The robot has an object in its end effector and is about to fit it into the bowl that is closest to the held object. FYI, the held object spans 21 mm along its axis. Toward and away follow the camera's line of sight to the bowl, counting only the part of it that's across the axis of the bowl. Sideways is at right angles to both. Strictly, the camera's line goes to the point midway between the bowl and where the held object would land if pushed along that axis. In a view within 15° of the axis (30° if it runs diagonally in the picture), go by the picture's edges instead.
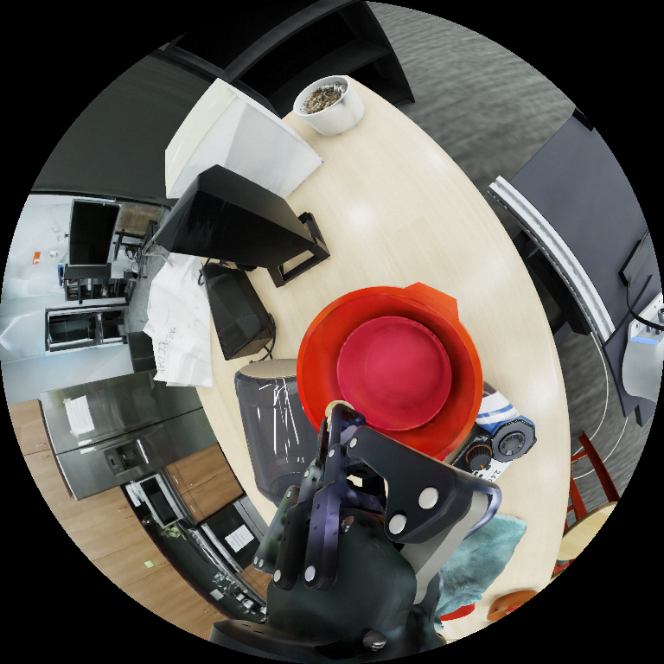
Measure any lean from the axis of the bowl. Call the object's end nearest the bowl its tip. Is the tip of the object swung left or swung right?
It's swung left.
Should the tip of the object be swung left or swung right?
It should be swung right.
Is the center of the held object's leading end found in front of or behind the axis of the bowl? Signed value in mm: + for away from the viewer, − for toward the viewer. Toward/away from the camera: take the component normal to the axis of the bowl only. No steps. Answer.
+22.5
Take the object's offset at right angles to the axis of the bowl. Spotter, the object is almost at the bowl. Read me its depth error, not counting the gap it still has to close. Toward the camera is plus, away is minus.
-22.5 mm
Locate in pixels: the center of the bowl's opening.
(378, 390)
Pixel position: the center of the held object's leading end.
(340, 413)
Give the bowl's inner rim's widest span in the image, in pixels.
179 px
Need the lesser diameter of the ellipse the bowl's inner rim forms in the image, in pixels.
166 px
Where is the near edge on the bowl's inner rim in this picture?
(445, 319)
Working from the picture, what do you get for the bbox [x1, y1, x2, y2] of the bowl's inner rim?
[301, 294, 474, 466]
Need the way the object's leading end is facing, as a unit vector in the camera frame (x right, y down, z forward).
[0.24, -0.20, 0.95]
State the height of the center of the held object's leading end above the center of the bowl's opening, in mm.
20.5 mm
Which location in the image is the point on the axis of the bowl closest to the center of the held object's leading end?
(368, 401)
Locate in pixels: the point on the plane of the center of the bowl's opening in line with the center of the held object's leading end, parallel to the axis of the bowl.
(352, 402)
